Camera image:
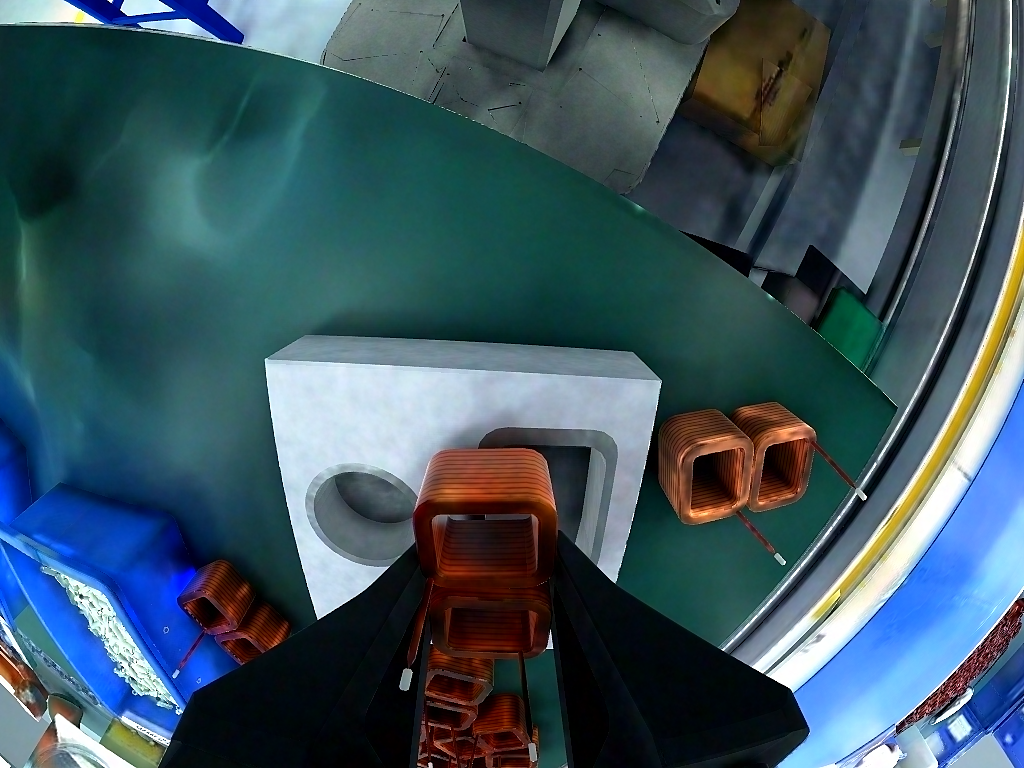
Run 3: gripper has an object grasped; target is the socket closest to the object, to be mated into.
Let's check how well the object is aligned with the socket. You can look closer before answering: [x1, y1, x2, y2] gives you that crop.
[200, 218, 750, 768]
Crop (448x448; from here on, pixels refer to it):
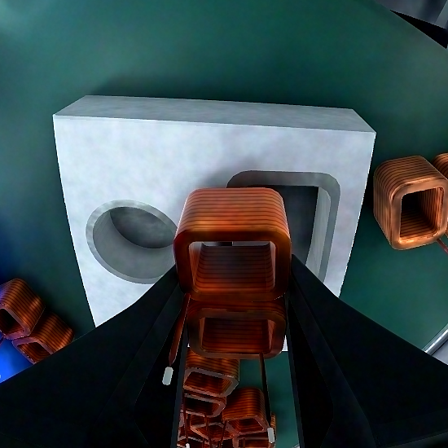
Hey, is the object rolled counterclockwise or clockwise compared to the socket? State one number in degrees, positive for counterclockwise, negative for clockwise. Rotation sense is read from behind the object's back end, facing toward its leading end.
3.4
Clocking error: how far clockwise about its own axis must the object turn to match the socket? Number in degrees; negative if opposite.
3.4
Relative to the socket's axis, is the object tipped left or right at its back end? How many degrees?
0.2 degrees right
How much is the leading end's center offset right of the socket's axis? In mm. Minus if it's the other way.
-13.9
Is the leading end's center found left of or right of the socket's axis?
Left
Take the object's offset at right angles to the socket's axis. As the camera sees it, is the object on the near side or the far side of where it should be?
the near side
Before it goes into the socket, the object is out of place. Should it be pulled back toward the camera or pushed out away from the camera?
Pushed out
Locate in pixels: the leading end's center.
(236, 258)
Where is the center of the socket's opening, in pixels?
(277, 255)
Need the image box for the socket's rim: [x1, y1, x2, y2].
[229, 182, 335, 308]
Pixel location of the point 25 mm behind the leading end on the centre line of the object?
(234, 312)
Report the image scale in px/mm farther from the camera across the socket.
2.2
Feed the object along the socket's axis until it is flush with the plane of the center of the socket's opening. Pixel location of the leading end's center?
(237, 247)
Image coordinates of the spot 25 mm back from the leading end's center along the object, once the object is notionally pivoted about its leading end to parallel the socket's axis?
(234, 313)
